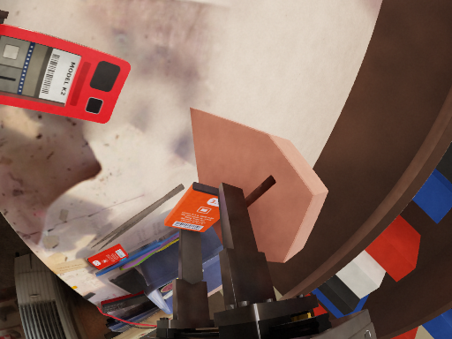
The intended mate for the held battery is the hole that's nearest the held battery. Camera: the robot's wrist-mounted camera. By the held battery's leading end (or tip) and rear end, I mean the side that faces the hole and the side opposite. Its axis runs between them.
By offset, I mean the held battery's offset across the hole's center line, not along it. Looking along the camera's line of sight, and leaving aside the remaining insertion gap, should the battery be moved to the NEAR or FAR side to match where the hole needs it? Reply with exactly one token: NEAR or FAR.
NEAR
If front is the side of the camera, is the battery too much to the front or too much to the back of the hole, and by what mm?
Too much to the back, 23 mm.
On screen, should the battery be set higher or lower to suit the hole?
higher
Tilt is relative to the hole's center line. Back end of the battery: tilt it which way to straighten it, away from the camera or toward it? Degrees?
Toward the camera, 12°
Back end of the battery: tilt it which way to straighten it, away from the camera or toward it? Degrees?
Toward the camera, 12°
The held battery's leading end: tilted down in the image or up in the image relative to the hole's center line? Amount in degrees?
down, 20°
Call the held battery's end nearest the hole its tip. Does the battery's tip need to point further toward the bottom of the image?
No
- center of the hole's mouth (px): [247, 202]
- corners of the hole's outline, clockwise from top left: [222, 218], [271, 174], [276, 182], [226, 224]
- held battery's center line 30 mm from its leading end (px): [182, 207]
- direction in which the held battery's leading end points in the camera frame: [0.83, 0.28, 0.49]
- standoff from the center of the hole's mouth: 5 mm
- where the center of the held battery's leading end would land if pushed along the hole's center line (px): [224, 214]
